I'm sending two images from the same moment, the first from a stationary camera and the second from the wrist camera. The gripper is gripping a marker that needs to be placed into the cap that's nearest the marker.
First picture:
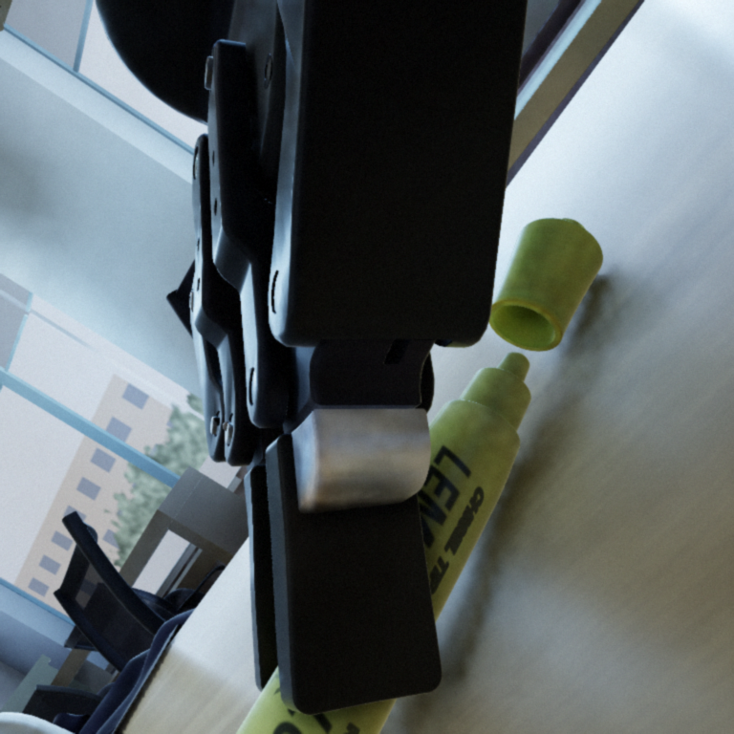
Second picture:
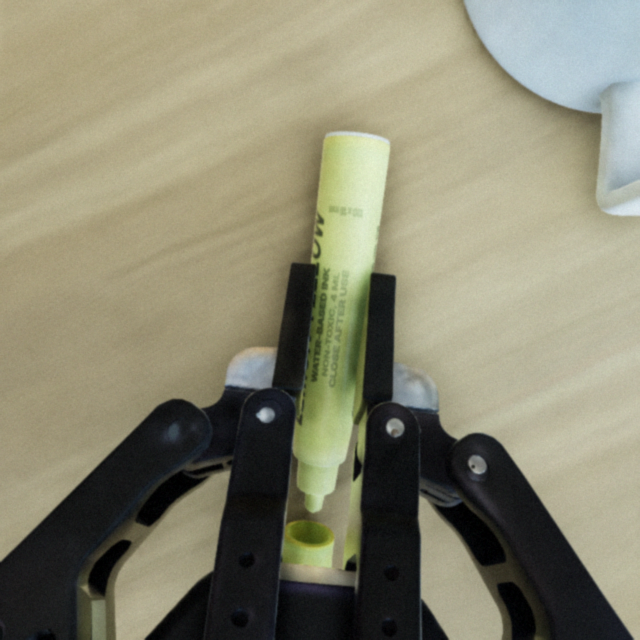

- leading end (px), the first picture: (522, 353)
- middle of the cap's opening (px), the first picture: (523, 327)
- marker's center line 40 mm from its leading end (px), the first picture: (427, 520)
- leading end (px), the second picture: (312, 512)
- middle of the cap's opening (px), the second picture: (309, 532)
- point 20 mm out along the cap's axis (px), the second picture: (318, 470)
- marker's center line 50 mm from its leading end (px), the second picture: (331, 356)
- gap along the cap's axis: 5.4 mm
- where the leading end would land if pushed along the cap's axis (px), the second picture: (310, 529)
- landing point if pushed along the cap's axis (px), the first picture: (531, 333)

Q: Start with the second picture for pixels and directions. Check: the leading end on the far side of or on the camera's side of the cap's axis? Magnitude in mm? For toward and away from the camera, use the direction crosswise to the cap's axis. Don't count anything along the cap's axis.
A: far side, 2.1 mm

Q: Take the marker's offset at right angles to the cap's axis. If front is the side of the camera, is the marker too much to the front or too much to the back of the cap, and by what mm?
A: Too much to the back, 2.1 mm.

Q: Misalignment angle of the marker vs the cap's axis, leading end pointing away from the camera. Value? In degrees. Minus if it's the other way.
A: +4

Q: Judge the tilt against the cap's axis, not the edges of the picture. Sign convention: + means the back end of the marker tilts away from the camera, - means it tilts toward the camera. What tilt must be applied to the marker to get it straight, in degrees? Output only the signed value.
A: +4

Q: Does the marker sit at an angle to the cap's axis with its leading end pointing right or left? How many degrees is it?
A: right, 1°

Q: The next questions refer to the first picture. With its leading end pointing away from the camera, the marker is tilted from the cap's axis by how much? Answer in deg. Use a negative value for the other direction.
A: +3

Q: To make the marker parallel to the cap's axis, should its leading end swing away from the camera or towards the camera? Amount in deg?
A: towards, 3°

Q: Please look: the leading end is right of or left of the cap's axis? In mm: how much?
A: right, 1.9 mm
